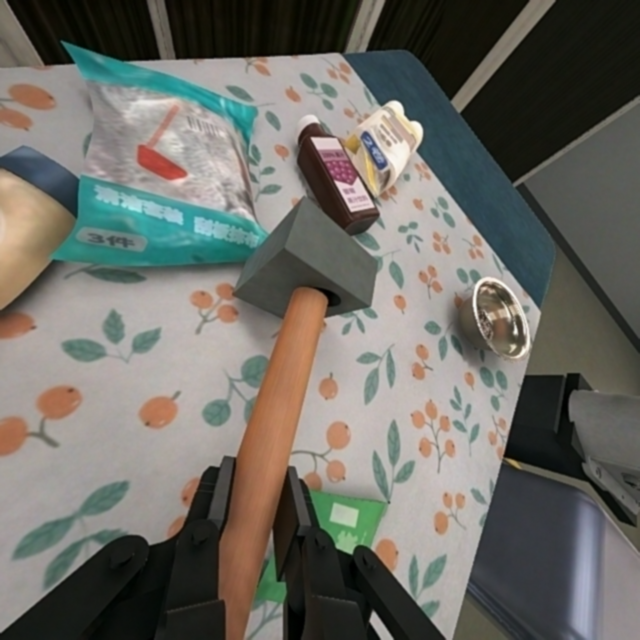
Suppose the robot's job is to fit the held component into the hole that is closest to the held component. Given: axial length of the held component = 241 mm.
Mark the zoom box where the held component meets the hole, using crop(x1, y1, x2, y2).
crop(190, 270, 390, 470)
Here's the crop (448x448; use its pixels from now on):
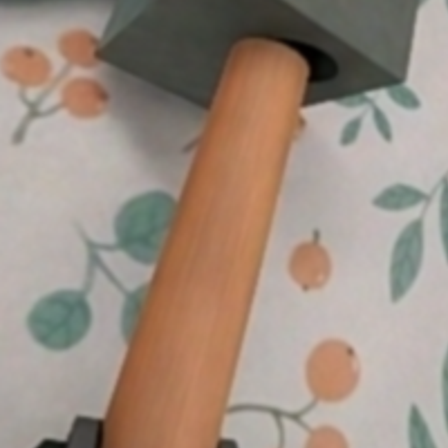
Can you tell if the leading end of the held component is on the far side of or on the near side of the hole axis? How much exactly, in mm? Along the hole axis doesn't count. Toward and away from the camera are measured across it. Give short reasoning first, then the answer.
Leading end at (271, 59), hole at (297, 62)
Gap along the axis ≈ 1.9 mm
Pushed straight in, it lands at (272, 54)
Its miss has a component of 0.6 px to the near side
Scale that way ≈ 1.38 px/mm
Offset = 0.6 / 1.38 = 0.4 mm
=> 0.4 mm to the near side
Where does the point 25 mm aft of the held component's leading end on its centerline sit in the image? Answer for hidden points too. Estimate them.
(250, 128)
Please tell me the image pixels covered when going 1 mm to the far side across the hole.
1.4
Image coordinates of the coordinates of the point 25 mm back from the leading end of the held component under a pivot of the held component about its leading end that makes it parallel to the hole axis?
(251, 129)
